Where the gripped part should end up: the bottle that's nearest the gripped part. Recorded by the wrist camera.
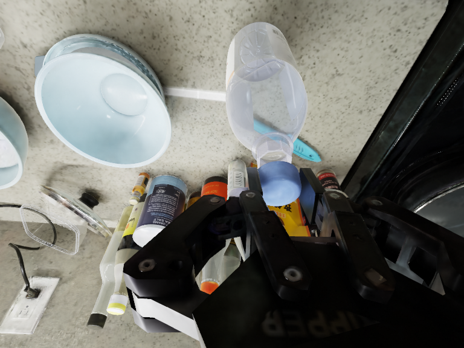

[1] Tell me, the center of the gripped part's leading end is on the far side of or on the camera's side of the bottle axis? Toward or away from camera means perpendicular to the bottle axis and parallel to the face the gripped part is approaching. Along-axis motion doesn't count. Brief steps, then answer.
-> Leading end at [276, 177], bottle at [274, 163]
Gap along the axis ≈ 12.7 mm
Pushed straight on, it lands at [274, 165]
Its miss has a component of 1.9 px away from the camera
Scale that way ≈ 0.99 px/mm
Offset = 1.9 / 0.99 = 1.9 mm
So: far side

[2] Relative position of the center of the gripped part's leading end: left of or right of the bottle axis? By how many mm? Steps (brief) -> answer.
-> Leading end at [276, 177], bottle at [274, 163]
Gap along the axis ≈ 12.7 mm
Pushed straight on, it lands at [274, 165]
Its miss has a component of 0.5 px left
Scale that way ≈ 1.36 px/mm
Offset = 0.5 / 1.36 = 0.4 mm
So: left, 0.4 mm

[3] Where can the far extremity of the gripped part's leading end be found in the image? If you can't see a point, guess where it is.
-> [278, 191]

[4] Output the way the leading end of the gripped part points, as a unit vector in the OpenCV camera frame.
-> [0.01, -0.72, 0.70]

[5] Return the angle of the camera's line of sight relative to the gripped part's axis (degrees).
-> 47°

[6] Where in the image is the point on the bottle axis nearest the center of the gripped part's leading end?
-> [276, 175]

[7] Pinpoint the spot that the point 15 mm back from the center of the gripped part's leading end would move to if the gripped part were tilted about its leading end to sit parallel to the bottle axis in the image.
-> [278, 192]
